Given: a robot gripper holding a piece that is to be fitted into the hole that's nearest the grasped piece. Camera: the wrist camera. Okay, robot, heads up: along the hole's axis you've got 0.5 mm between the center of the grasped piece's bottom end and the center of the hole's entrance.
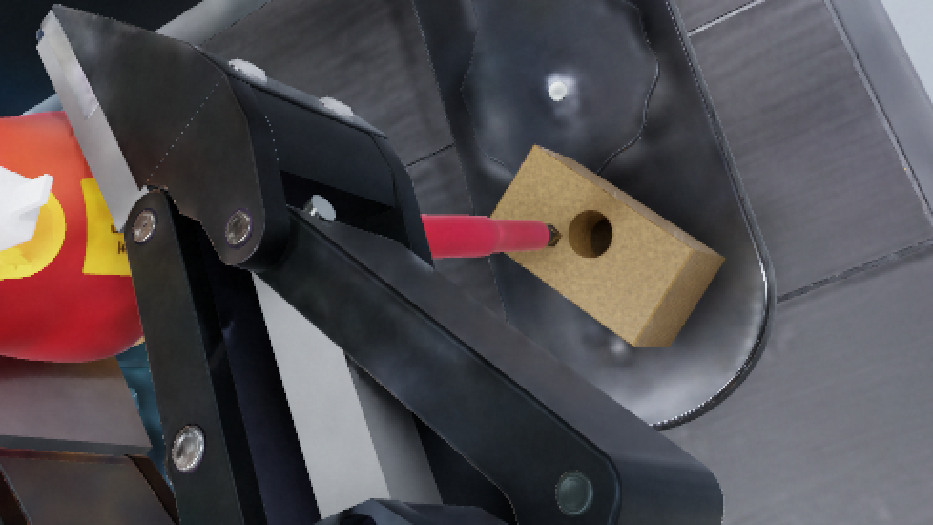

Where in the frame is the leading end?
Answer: (560, 235)
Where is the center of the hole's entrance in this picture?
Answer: (590, 234)
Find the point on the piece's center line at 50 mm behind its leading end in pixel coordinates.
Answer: (477, 236)
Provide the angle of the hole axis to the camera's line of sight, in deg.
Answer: 21°
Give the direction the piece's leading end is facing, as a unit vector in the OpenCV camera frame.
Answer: [0.44, 0.08, 0.89]
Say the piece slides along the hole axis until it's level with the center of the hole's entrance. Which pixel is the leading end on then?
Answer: (560, 235)
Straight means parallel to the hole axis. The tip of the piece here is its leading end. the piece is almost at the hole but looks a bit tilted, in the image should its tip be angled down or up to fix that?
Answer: its tip should be angled down.
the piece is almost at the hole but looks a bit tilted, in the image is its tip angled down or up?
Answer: its tip is angled up.
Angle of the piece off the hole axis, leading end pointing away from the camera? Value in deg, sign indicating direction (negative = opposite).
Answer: +1
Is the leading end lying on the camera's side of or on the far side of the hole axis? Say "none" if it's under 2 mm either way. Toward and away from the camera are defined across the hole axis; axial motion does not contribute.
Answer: Far side
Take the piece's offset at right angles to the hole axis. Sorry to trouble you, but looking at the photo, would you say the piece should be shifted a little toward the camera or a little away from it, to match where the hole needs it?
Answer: toward
